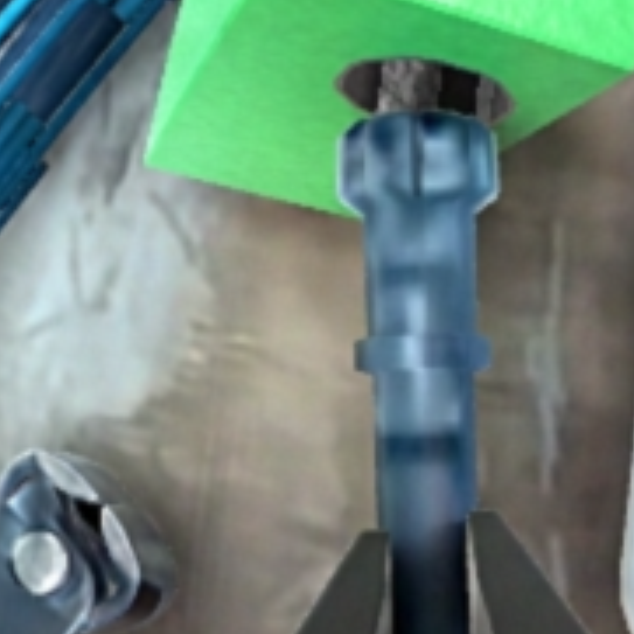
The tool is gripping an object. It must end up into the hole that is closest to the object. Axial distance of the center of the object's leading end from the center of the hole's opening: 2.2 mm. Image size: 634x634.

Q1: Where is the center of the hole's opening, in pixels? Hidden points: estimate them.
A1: [424, 96]
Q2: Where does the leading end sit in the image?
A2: [416, 126]
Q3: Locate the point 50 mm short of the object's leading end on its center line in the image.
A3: [429, 578]
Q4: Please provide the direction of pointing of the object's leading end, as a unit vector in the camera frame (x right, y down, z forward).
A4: [-0.03, -0.96, 0.28]
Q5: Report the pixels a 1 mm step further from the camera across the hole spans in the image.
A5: 3.5
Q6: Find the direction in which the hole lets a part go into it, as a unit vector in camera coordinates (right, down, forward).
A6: [0.13, -0.92, 0.37]
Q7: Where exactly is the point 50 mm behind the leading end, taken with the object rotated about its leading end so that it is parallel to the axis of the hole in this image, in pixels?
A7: [351, 578]
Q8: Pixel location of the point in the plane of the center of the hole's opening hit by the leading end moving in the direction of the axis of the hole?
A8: [418, 109]
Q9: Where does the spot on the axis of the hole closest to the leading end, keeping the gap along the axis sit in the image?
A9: [422, 114]
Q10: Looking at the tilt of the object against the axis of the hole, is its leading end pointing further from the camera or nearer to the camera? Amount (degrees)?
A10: Nearer, 5°
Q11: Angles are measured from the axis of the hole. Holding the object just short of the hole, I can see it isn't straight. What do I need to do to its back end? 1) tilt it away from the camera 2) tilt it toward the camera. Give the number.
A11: 2
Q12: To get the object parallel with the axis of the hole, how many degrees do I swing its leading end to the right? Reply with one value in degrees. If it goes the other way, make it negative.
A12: +9
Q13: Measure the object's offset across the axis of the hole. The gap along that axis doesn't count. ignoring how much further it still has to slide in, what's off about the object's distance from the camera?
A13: it's too far
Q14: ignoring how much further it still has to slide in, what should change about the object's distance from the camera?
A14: make it closer
